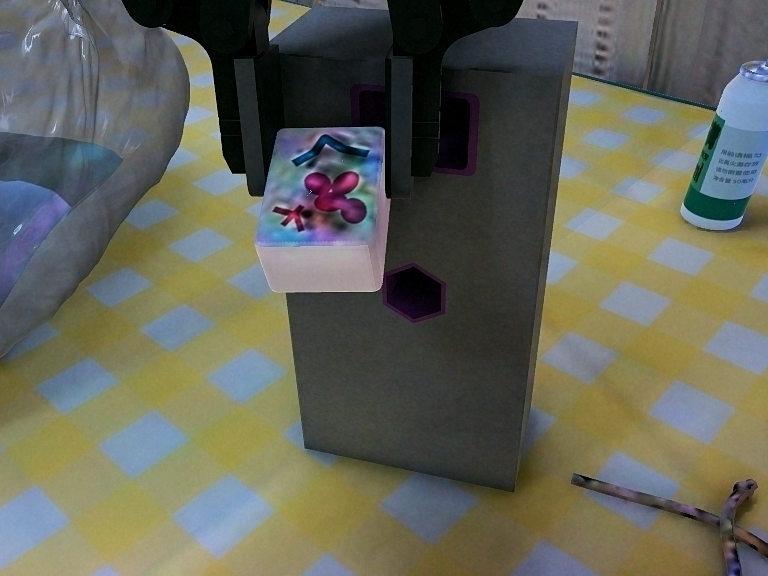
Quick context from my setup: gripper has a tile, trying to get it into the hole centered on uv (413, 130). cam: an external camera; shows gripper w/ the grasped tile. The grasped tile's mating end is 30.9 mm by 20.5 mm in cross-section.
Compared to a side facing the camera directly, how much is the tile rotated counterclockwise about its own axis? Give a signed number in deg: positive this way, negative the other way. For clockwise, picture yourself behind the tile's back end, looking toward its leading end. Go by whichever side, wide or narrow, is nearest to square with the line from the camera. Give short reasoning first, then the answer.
Across its leading end, its midline runs from (284, 153) to (389, 151)
Square to the camera, that would run from (283, 142) to (389, 162)
So it's rolled about 16° counterclockwise
Answer: +16
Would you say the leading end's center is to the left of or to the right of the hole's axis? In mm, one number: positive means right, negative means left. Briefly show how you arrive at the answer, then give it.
Leading end at (336, 152), hole at (413, 130)
Gap along the axis ≈ 9.3 mm
Pushed straight in, it lands at (347, 138)
Its miss has a component of 66.9 px left
Scale that way ≈ 3.36 px/mm
Offset = 66.9 / 3.36 = 19.9 mm
Answer: -19.9
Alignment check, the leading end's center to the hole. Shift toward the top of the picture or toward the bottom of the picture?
Up
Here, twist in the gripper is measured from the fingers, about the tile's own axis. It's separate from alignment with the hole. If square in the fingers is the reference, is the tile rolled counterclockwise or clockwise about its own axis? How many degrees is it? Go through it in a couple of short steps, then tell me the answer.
Across its leading end, its midline runs from (284, 153) to (389, 151)
Square in the fingers, that would run from (283, 151) to (390, 153)
So it's rolled about 3° counterclockwise
Answer: Counterclockwise, 3°
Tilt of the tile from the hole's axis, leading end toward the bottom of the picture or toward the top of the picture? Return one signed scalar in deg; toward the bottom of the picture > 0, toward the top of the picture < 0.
-17
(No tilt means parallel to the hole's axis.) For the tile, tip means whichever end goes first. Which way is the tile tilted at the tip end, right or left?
Left
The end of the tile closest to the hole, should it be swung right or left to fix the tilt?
It should be swung right.
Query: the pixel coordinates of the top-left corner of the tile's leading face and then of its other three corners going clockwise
(276, 125), (386, 123), (393, 177), (291, 178)
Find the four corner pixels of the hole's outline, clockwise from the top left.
(358, 89), (470, 99), (467, 170), (361, 158)
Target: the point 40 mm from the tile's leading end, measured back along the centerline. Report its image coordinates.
(317, 262)
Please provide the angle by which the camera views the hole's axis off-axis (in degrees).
28°
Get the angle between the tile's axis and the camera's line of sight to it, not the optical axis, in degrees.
44°
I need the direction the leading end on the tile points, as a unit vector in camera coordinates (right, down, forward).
[0.08, -0.80, 0.59]
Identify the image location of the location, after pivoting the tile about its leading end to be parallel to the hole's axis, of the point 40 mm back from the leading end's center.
(281, 222)
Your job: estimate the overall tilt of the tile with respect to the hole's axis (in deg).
21°
